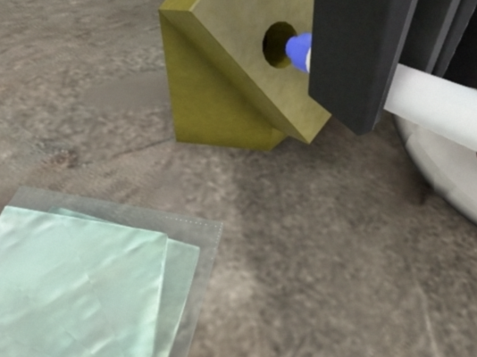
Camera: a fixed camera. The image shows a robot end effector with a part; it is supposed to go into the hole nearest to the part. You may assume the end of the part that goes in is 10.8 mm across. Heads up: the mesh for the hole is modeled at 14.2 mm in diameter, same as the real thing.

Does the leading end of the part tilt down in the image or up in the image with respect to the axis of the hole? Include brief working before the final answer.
Leading end at [293, 47]
50 mm back along its center line: [421, 98]
If it were straight, that would be at [424, 67]
The difference has a component of 31.8 px down in the image
At about 4.78 px/mm, that's 31.8 / 4.78 = 6.7 mm
Its rear end leans asin(6.7 / 50) = 8° that way, so its leading end points up in the image
Answer: up
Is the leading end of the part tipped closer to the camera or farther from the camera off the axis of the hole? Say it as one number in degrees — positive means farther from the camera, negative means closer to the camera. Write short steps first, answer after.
If it were straight, the part would be seen about 36° from end-on
It's seen about 40° from end-on
Its rear end leans 40 - 36 = 4° farther from the camera, so its leading end points closer to the camera
Answer: -4
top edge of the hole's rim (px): [284, 21]
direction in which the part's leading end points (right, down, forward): [-0.57, -0.52, 0.63]
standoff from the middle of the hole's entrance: 7.4 mm
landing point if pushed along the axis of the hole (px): [281, 45]
